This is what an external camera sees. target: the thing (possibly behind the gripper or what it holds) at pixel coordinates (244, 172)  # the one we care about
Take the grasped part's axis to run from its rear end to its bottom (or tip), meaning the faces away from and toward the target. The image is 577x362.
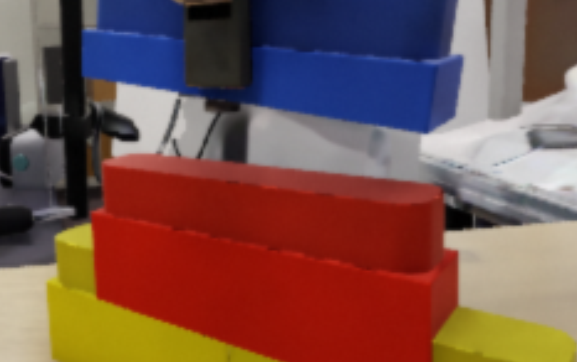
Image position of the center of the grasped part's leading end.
(240,93)

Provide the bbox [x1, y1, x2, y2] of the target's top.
[101, 153, 440, 203]

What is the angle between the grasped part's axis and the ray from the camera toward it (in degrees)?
80.0°

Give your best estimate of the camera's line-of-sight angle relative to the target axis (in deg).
77.1°

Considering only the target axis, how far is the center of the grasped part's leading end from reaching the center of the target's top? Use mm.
28 mm

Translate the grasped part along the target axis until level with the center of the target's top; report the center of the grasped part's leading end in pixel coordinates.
(243,172)

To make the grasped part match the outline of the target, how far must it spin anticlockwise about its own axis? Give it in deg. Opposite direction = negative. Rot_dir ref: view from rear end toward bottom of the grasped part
-0.6

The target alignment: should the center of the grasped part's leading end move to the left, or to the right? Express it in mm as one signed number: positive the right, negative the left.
+1

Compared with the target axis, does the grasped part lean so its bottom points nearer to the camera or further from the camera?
Further

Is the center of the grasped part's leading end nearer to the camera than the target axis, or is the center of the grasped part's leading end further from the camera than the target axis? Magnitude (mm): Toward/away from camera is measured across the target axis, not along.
Unclear from this view: probably between 7 mm nearer and 9 mm further. A closer look or another angle would help.

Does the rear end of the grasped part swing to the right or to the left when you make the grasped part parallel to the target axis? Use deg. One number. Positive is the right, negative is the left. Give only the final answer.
-6.0
